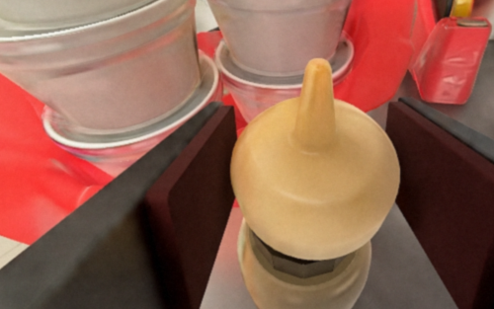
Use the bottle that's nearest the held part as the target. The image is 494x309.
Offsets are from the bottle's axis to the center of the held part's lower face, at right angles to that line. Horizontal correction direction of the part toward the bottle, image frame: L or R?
L

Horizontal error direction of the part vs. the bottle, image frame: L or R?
R

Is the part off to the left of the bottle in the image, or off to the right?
It's off to the right.

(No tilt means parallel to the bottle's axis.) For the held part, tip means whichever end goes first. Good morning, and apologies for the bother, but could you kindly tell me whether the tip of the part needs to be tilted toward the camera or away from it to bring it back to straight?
Toward

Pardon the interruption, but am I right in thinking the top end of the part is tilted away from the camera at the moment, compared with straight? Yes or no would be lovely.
No
